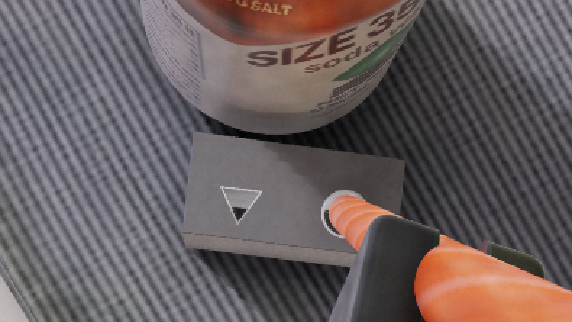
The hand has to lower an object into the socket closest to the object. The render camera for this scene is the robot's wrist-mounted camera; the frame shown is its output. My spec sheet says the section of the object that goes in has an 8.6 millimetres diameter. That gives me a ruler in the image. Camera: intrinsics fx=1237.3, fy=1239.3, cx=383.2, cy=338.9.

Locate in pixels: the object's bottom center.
(347, 213)

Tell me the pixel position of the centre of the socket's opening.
(345, 214)

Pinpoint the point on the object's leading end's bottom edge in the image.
(346, 232)

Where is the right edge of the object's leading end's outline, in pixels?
(365, 214)

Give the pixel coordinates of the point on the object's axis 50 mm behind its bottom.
(363, 225)

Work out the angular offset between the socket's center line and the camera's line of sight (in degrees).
8.8°

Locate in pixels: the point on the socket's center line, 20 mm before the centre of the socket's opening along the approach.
(355, 203)

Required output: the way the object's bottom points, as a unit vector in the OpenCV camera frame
[-0.09, -0.14, 0.99]

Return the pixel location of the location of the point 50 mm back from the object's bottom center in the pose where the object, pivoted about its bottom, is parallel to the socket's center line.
(375, 184)

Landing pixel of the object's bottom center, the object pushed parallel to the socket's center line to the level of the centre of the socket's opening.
(346, 214)

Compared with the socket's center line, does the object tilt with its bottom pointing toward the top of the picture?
Yes

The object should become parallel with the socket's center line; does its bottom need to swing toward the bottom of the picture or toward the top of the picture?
Down

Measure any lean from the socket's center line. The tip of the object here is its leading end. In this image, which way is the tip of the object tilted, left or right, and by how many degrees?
Right, 2.4 degrees

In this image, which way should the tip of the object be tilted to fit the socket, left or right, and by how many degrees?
Left, 2.4 degrees
